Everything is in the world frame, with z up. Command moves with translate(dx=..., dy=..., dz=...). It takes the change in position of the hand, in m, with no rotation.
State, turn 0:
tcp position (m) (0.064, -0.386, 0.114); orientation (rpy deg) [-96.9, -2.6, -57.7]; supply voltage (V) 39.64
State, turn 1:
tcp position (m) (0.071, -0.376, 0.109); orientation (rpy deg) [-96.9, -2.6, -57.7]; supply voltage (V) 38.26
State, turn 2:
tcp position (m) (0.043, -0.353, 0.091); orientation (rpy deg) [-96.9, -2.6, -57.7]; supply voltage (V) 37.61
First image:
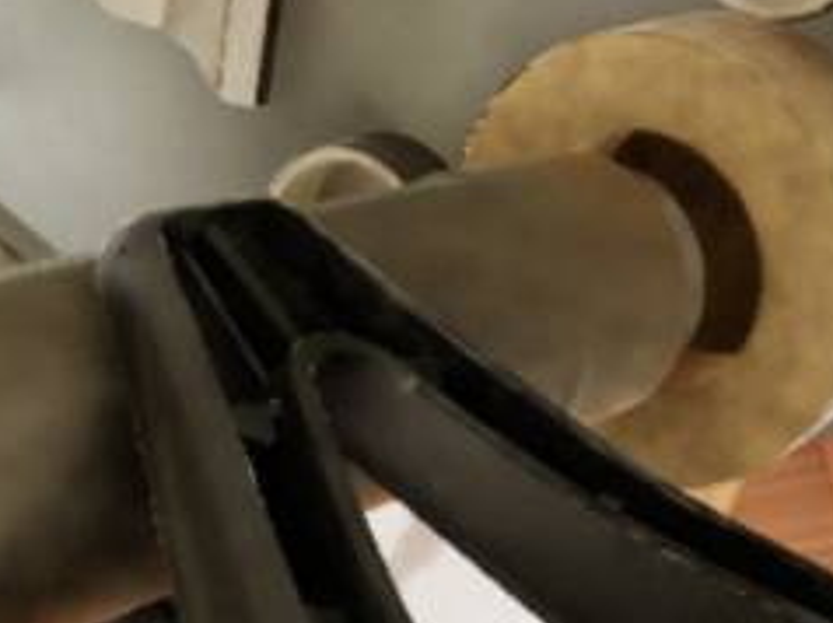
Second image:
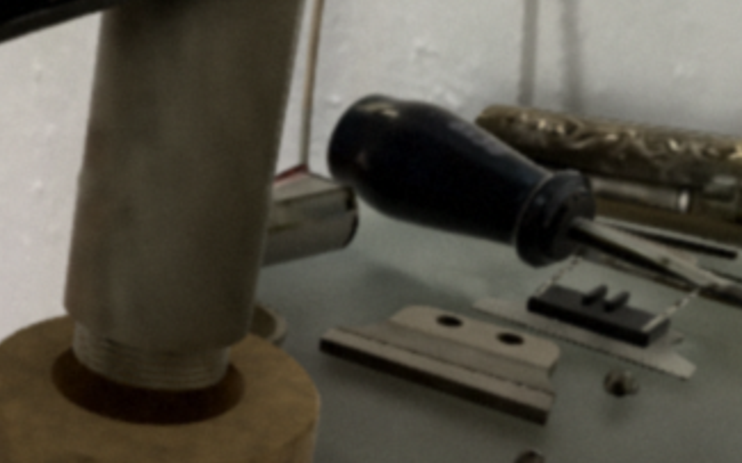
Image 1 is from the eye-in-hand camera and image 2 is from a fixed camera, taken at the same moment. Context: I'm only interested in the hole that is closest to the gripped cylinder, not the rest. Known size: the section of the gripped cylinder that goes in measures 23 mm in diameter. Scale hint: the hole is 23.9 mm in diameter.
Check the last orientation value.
[-96.9, -2.6, -57.7]
